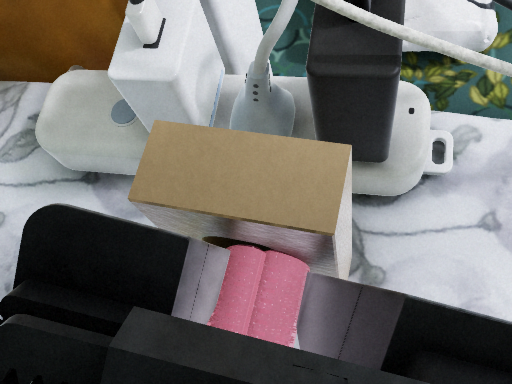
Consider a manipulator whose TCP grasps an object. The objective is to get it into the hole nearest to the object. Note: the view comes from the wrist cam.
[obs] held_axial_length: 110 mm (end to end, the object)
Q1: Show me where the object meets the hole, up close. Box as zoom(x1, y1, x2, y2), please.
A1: zoom(120, 110, 370, 360)
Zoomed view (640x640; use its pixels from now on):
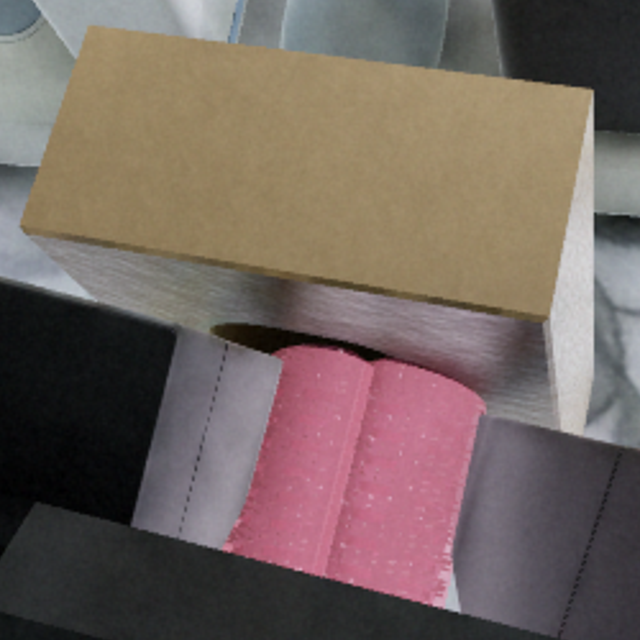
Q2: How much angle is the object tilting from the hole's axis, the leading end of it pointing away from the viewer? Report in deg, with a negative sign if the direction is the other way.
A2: +1
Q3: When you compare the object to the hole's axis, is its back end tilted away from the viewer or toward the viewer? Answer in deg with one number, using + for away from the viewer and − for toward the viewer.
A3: -1
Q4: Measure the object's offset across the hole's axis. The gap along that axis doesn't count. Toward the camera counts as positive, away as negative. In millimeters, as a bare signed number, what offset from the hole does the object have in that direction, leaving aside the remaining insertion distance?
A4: 2.1
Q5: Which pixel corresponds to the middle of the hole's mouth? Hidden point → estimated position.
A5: (318, 362)
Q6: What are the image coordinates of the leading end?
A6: (379, 377)
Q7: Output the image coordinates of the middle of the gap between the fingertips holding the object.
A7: (384, 419)
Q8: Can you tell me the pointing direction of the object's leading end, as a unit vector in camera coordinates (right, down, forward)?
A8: [0.24, -0.90, 0.36]
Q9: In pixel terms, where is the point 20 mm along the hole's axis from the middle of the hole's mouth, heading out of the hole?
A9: (279, 518)
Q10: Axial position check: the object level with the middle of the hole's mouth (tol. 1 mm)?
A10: Yes
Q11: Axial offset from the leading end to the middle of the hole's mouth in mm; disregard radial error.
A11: 0.5 mm
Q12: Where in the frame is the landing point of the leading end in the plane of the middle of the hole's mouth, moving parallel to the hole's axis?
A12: (380, 373)
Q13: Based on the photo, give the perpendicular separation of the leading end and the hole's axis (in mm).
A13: 8.2 mm
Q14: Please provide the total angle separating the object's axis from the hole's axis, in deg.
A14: 1 deg
